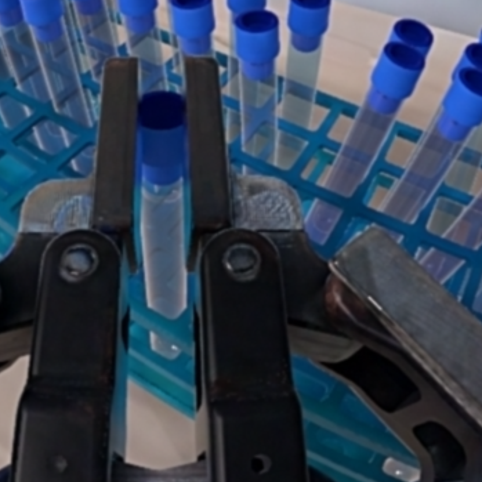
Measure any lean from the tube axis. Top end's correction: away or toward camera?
toward
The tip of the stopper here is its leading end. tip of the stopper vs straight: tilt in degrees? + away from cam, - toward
-3°
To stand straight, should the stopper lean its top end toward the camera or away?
toward
